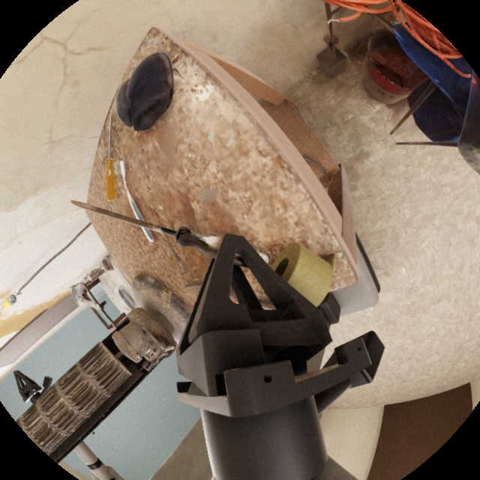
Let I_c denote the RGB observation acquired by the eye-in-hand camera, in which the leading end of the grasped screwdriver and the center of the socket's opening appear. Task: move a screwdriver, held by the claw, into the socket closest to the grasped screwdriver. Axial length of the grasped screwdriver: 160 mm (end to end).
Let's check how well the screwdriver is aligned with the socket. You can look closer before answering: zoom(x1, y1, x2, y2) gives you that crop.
zoom(170, 180, 310, 320)
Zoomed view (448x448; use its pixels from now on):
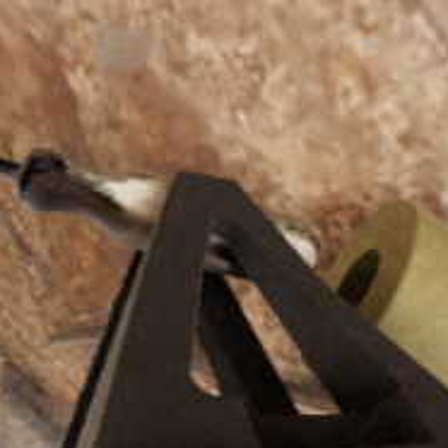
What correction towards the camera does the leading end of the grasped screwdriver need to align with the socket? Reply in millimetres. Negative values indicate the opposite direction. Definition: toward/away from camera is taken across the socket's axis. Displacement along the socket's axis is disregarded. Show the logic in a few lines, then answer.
Leading end at (310, 258), socket at (354, 284)
Gap along the axis ≈ 11.4 mm
Pushed straight in, it lands at (349, 280)
Its miss has a component of 6.1 px further from the camera
Scale that way ≈ 1.42 px/mm
Offset = 6.1 / 1.42 = 4.3 mm
Final answer: 4.3
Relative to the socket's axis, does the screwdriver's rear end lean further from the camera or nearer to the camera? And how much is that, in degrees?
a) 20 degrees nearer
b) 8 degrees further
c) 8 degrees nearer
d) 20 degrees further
c
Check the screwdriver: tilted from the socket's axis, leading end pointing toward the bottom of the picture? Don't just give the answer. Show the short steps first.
Leading end at (310, 258)
50 mm back along its center line: (105, 199)
If it were straight, that would be at (125, 151)
The difference has a component of 50.9 px toward the bottom of the picture
At about 4.46 px/mm, that's 50.9 / 4.46 = 11.4 mm
Its rear end leans asin(11.4 / 50) = 13° that way, so its leading end points toward the top of the picture
Final answer: no
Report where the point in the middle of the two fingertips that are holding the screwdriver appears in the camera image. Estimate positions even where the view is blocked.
(187, 207)
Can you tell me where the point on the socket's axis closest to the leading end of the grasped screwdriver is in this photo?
(314, 261)
